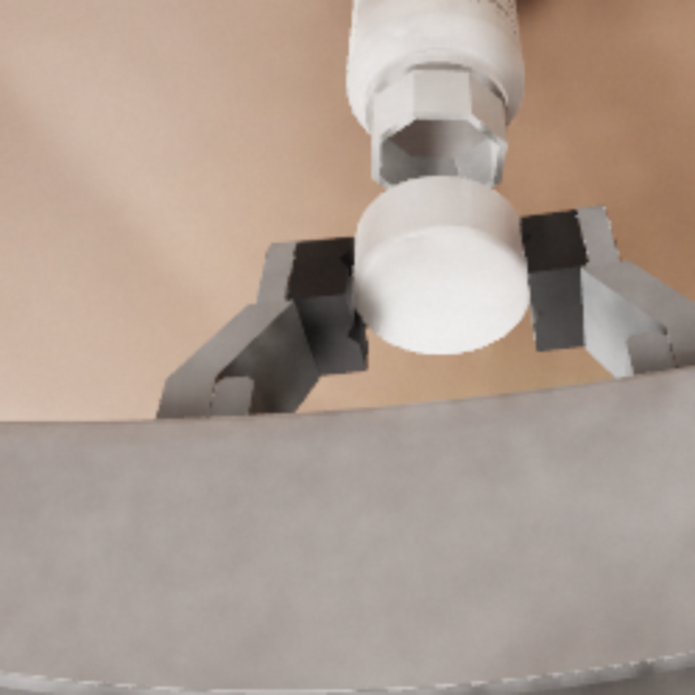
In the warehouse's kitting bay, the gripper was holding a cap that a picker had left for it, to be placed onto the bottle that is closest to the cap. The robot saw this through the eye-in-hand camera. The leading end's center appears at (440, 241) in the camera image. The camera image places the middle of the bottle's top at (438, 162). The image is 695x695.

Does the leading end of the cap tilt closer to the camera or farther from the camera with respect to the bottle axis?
farther

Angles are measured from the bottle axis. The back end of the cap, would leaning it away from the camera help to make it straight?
Yes

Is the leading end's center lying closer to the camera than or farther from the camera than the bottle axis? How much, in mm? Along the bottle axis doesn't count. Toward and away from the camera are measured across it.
13.3 mm farther

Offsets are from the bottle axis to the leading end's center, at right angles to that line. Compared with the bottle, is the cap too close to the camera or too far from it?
Too far

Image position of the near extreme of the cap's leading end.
(438, 174)

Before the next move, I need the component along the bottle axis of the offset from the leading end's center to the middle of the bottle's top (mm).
6.5

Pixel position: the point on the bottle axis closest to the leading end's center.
(439, 190)

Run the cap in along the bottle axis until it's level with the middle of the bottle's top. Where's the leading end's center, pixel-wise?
(439, 213)

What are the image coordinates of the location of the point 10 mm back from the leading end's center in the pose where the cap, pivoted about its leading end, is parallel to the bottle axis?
(441, 287)
